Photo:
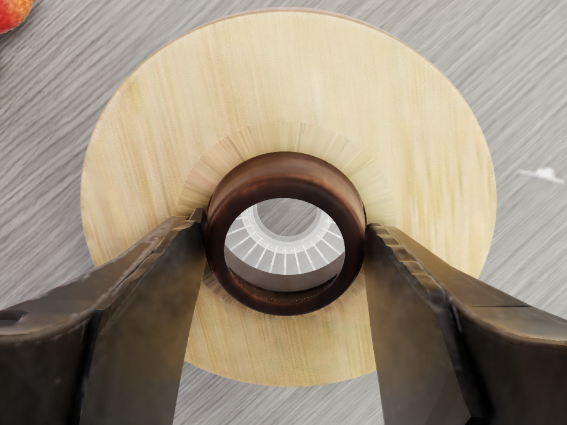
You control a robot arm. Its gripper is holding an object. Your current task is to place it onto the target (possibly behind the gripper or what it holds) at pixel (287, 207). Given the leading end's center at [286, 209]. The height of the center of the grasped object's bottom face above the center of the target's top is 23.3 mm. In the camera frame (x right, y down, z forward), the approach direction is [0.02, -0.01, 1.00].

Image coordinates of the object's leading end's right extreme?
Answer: [481, 211]
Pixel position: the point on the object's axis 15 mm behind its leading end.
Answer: [285, 232]
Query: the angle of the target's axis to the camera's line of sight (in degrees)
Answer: 2
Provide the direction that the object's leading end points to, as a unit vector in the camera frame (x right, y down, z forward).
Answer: [0.03, -0.39, 0.92]
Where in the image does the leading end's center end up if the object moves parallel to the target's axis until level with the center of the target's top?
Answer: [287, 207]
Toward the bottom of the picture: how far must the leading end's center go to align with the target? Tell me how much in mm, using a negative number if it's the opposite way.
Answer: 0.2
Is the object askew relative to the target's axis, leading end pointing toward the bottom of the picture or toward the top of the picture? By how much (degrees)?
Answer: 22 degrees up
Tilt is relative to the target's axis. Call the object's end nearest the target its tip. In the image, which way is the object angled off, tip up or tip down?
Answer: Tip up
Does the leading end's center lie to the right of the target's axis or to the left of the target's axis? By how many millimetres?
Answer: 0.2 mm right
